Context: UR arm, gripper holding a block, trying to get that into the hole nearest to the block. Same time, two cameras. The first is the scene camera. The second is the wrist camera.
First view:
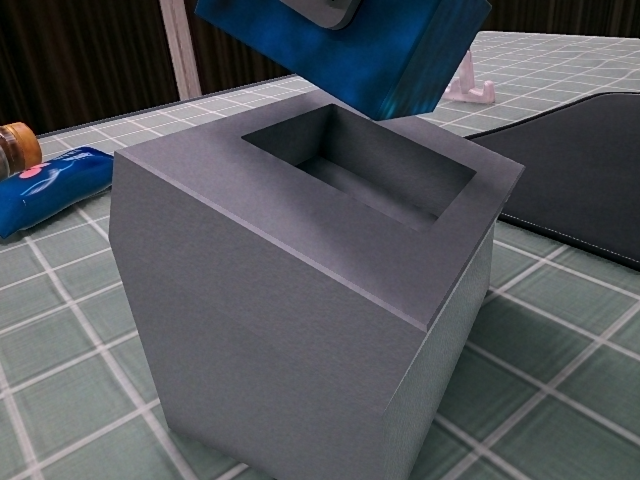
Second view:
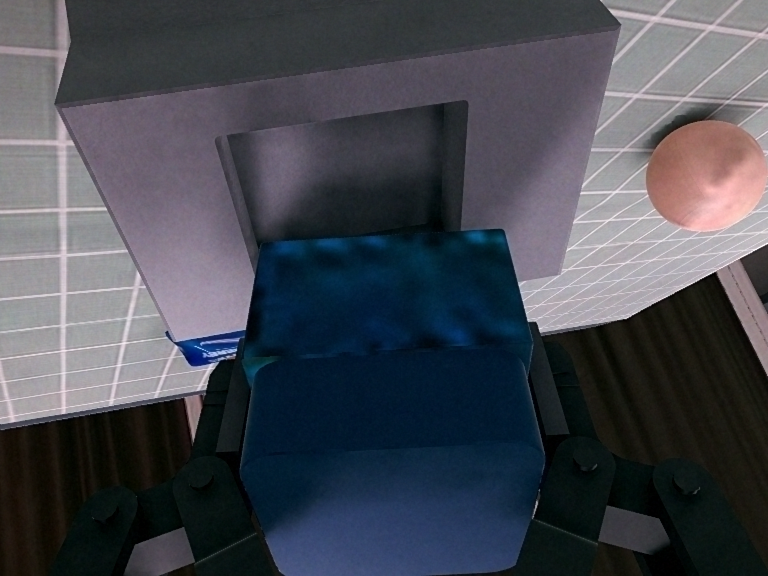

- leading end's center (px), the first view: [327, 68]
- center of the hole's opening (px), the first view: [369, 156]
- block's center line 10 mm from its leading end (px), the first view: [340, 38]
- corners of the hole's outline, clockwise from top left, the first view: [238, 137], [332, 102], [477, 171], [424, 234]
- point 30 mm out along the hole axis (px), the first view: [401, 70]
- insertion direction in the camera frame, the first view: [-0.27, 0.80, 0.54]
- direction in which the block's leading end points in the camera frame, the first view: [-0.42, 0.80, 0.43]
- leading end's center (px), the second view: [387, 318]
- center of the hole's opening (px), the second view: [353, 213]
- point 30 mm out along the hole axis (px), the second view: [371, 291]
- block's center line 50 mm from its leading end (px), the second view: [394, 475]
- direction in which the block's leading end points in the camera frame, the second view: [-0.03, -0.70, 0.72]
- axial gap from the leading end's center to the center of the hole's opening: 22.4 mm
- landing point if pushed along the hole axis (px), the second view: [374, 263]
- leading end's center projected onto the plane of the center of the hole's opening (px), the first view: [308, 132]

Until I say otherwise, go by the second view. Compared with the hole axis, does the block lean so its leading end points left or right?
right

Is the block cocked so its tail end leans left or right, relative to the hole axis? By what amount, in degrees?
left, 8 deg

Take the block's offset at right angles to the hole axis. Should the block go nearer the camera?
Yes

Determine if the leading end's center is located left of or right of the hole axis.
right

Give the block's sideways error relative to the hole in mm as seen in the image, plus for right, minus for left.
+2.5 mm

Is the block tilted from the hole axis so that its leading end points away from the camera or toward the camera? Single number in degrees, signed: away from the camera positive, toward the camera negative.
6

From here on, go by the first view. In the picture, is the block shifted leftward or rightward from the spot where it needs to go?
It's shifted leftward.

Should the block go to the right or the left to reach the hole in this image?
The right
